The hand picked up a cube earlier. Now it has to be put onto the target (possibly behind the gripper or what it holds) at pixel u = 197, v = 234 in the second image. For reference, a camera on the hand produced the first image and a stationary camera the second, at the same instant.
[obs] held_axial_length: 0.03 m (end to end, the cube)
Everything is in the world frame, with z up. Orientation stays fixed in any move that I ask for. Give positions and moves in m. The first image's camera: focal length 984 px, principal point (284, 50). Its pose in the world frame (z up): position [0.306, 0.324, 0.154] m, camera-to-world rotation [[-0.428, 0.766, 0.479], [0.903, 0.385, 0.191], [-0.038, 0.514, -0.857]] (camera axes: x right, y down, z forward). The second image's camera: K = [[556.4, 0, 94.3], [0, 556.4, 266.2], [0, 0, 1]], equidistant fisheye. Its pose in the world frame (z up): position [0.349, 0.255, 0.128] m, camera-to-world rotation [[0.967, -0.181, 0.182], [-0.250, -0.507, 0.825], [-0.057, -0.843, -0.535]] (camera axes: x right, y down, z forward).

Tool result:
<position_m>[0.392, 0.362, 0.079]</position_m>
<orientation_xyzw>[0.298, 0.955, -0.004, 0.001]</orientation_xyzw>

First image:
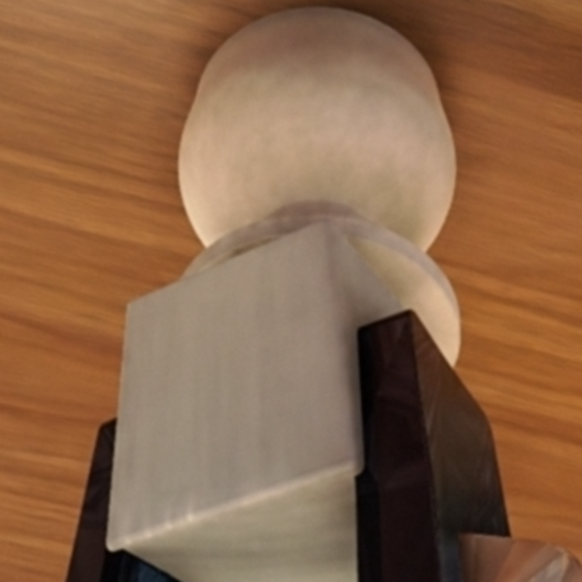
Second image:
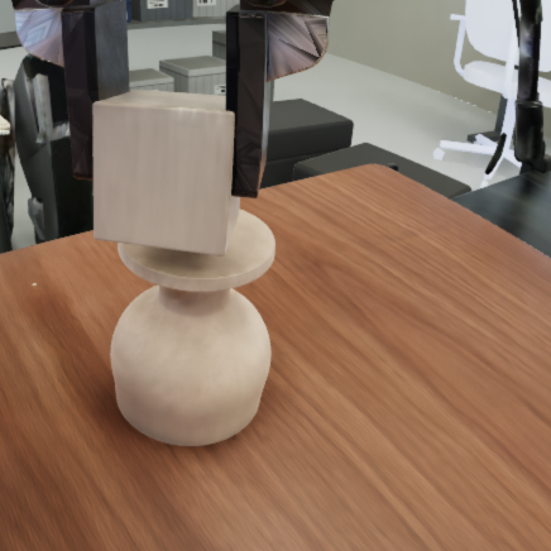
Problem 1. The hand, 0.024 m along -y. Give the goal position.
[0.392, 0.338, 0.079]
